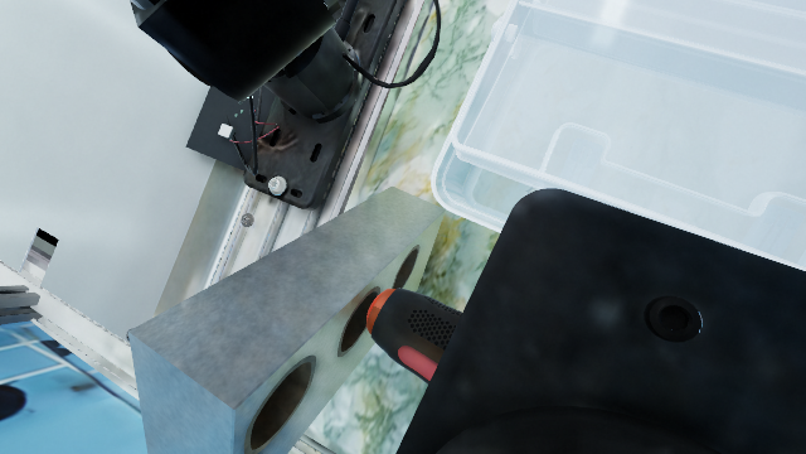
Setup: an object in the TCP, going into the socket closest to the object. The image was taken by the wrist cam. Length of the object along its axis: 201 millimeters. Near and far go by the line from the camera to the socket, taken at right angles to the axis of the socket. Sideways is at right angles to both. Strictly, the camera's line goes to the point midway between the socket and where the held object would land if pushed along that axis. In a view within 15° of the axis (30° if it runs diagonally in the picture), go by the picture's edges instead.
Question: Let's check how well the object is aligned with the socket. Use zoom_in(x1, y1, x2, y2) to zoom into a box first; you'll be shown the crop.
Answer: zoom_in(300, 190, 480, 370)
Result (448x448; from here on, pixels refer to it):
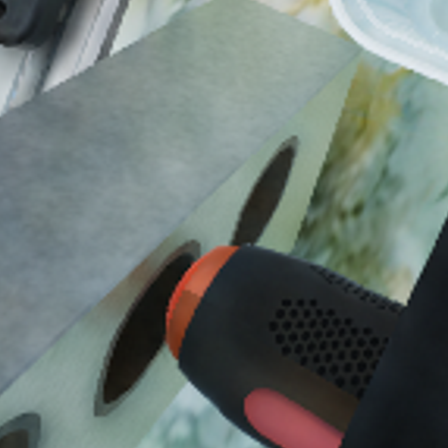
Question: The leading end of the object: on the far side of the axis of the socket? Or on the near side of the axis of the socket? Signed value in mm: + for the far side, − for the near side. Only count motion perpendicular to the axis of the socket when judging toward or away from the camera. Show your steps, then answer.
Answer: Leading end at (182, 287), socket at (150, 326)
Gap along the axis ≈ 5.4 mm
Pushed straight in, it lands at (155, 272)
Its miss has a component of 21.1 px to the near side
Scale that way ≈ 1.52 px/mm
Offset = 21.1 / 1.52 = 13.9 mm
Final answer: -13.9
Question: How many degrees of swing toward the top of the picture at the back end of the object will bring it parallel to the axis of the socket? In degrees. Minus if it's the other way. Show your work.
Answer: Leading end at (182, 287)
30 mm back along its center line: (340, 378)
If it were straight, that would be at (342, 376)
The difference has a component of 2.5 px toward the bottom of the picture
At about 6.48 px/mm, that's 2.5 / 6.48 = 0.4 mm
Its back end leans asin(0.4 / 30) = 1° that way, so its leading end points toward the top of the picture
Final answer: 1
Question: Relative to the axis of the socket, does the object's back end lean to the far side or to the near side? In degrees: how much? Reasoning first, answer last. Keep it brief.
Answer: If it were straight, the object would be seen about 76° from end-on
It's seen about 75° from end-on
Its back end leans 76 - 75 = 1° to the near side, so its leading end points to the far side
Final answer: near side, 1 degree
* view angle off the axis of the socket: 75 degrees
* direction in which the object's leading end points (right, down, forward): [-0.86, -0.42, 0.28]
